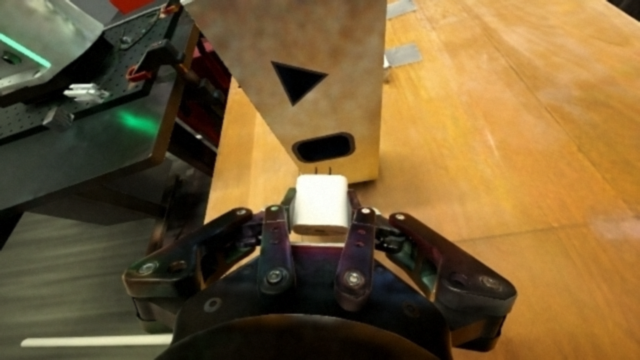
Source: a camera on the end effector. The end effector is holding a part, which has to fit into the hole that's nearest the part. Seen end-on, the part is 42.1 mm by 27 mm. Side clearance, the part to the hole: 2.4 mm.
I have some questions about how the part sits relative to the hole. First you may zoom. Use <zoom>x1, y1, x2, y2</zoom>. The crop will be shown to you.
<zoom>220, 100, 380, 260</zoom>
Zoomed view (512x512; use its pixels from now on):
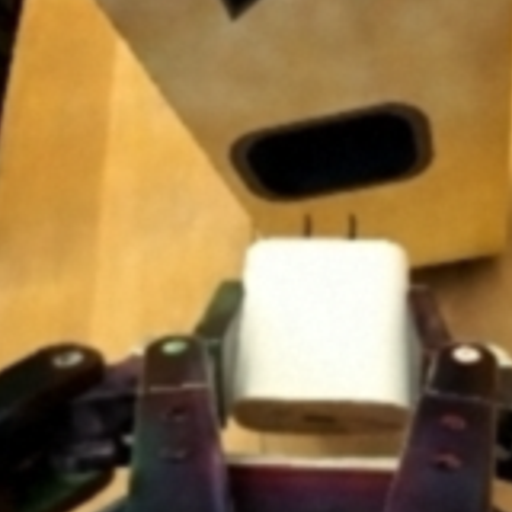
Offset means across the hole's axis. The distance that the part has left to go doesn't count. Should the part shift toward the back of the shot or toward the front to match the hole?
Toward the front
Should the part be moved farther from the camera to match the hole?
No
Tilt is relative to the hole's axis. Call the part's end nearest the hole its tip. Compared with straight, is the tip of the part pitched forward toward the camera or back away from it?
The tip is pitched back away from the camera.
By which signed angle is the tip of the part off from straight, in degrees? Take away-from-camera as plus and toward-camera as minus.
+6°
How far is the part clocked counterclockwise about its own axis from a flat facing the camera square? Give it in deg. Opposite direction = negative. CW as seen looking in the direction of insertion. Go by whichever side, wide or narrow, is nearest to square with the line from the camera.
5
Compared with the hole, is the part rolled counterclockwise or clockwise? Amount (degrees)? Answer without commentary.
Clockwise, 10°
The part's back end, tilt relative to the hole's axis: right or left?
Left
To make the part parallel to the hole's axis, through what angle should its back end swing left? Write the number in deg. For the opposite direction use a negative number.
-7
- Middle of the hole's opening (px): [333, 158]
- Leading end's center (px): [330, 218]
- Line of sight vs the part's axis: 54°
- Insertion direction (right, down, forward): [-0.07, -0.89, 0.45]
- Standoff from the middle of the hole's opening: 15.9 mm
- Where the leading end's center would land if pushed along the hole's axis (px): [326, 171]
